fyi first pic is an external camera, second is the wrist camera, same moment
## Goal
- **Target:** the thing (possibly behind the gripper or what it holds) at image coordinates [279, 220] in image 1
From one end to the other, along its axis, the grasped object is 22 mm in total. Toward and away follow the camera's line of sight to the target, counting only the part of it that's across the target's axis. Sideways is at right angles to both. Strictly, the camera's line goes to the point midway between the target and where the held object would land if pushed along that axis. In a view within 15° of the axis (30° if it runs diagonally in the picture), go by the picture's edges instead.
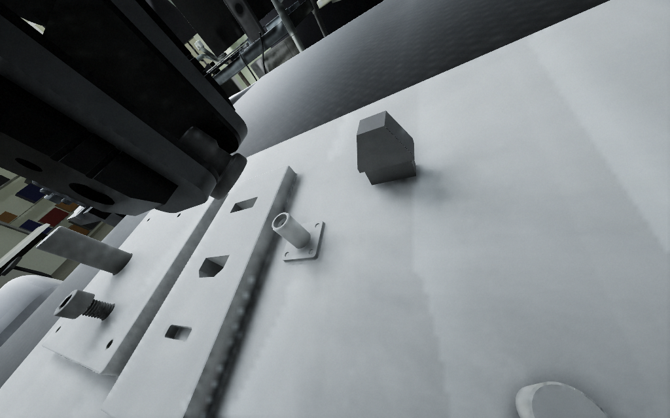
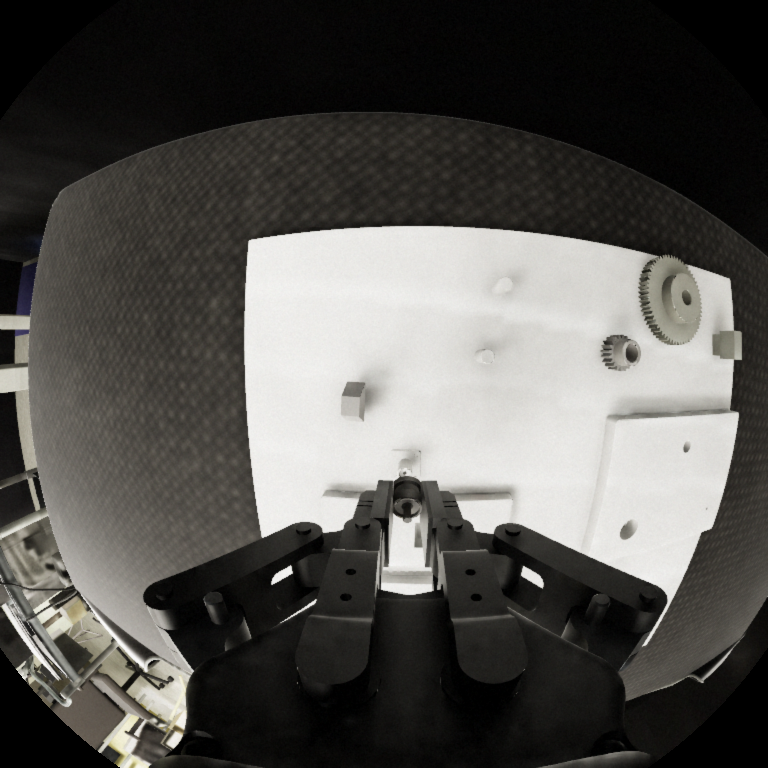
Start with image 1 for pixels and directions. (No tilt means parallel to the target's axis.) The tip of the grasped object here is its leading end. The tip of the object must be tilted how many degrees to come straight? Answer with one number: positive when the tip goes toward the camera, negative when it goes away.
-12°
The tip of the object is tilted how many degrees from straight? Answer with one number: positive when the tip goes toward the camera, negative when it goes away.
+12°
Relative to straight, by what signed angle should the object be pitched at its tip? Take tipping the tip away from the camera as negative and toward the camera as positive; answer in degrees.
-12°
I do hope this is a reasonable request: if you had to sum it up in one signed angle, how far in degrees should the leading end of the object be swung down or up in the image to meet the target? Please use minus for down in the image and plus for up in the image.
-11°
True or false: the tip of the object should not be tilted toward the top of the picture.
True
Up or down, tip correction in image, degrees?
Down 11°
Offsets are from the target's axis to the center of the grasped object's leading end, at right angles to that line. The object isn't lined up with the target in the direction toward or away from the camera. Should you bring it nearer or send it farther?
Farther
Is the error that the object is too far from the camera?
No
